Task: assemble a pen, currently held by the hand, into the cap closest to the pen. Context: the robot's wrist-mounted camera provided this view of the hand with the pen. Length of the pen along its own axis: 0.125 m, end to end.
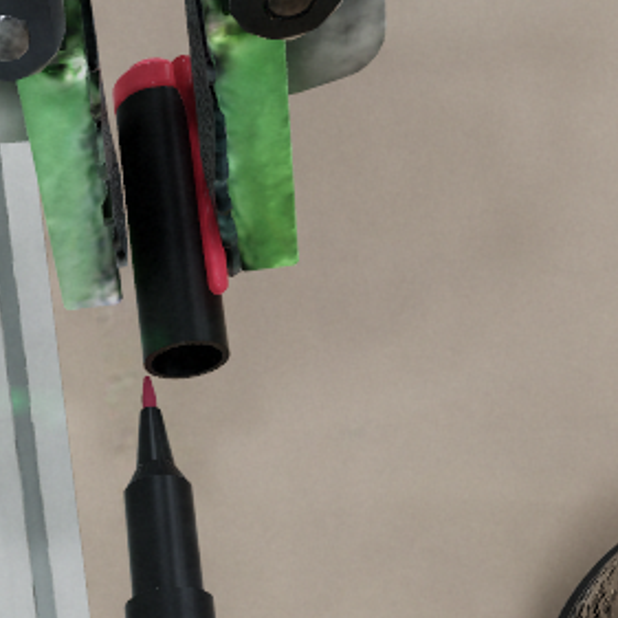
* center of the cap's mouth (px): (186, 360)
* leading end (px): (146, 376)
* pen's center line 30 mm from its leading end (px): (168, 596)
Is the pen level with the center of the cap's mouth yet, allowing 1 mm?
yes
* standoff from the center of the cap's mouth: 0 mm
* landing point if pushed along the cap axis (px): (146, 373)
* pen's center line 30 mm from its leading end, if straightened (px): (174, 606)
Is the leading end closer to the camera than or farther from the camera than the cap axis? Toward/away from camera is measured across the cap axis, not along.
farther
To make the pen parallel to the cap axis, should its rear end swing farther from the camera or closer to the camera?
farther
